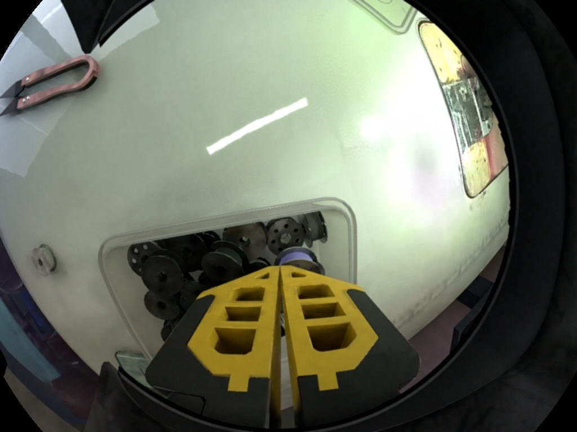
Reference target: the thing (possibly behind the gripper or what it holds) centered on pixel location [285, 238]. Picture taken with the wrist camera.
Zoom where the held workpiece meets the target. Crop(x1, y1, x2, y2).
crop(240, 190, 360, 310)
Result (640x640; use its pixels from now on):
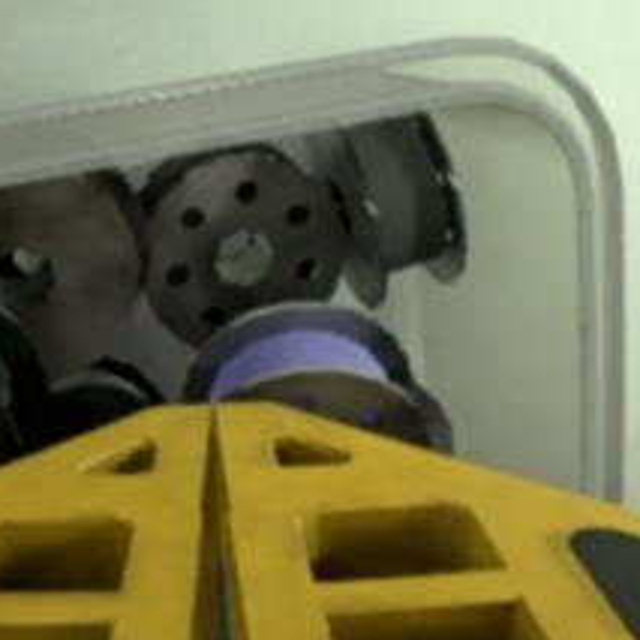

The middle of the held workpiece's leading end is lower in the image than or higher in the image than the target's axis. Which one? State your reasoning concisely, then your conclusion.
Leading end at (297, 393), target at (244, 258)
Gap along the axis ≈ 14.7 mm
Pushed straight on, it lands at (257, 332)
Its miss has a component of 75.6 px toward the bottom of the picture
Scale that way ≈ 9.37 px/mm
Offset = 75.6 / 9.37 = 8.1 mm
=> lower

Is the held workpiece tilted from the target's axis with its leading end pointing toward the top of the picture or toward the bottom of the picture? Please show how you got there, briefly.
Leading end at (297, 393)
10 mm back along its center line: (310, 473)
If it were straight, that would be at (331, 443)
The difference has a component of 30.5 px toward the bottom of the picture
At about 10.48 px/mm, that's 30.5 / 10.48 = 2.9 mm
Its rear end leans asin(2.9 / 10) = 17° that way, so its leading end points toward the top of the picture
=> up

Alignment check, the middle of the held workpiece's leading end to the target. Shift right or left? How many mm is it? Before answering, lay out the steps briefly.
Leading end at (297, 393), target at (244, 258)
Gap along the axis ≈ 14.7 mm
Pushed straight on, it lands at (257, 332)
Its miss has a component of 12.7 px right
Scale that way ≈ 9.79 px/mm
Offset = 12.7 / 9.79 = 1.3 mm
=> 1.3 mm left

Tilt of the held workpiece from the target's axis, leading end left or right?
right

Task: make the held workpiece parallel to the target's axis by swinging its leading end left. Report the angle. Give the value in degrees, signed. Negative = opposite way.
9

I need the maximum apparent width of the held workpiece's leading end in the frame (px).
232

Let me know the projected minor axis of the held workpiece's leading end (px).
169

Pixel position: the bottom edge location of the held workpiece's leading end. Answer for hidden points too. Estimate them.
(292, 473)

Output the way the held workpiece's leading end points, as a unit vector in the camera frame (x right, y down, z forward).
[-0.08, -0.50, 0.86]

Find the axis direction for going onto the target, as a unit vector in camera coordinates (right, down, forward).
[-0.25, -0.22, 0.94]

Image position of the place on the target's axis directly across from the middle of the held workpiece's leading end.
(284, 311)

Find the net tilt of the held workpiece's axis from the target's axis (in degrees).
19
